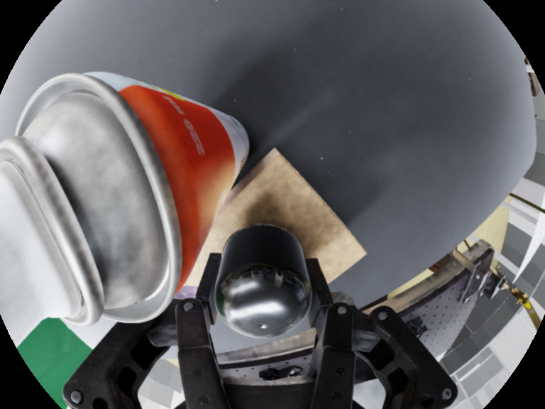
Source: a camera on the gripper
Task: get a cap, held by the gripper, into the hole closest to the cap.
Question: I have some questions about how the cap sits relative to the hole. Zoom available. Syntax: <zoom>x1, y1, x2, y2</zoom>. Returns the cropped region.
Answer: <zoom>160, 180, 360, 380</zoom>
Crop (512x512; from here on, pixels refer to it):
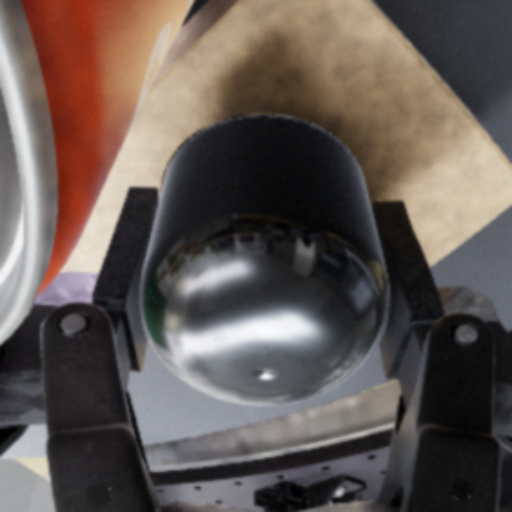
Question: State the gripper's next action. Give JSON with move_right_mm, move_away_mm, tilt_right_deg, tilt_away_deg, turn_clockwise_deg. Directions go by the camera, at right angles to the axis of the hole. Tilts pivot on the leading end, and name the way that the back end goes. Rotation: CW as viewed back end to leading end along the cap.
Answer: {"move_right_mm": -0.8, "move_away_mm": 3.9, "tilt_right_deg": 1, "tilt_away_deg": -1, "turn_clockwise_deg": 0}
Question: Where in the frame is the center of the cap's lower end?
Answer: (264, 203)
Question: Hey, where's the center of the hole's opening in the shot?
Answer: (261, 203)
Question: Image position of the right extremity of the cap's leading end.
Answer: (365, 202)
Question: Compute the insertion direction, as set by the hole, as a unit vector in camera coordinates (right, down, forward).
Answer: [-0.05, -0.36, 0.93]
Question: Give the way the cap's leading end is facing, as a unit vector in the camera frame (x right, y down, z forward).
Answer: [-0.04, -0.38, 0.92]
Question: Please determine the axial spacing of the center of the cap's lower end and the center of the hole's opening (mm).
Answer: 5.3
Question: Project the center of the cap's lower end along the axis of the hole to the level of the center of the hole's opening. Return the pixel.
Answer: (264, 192)
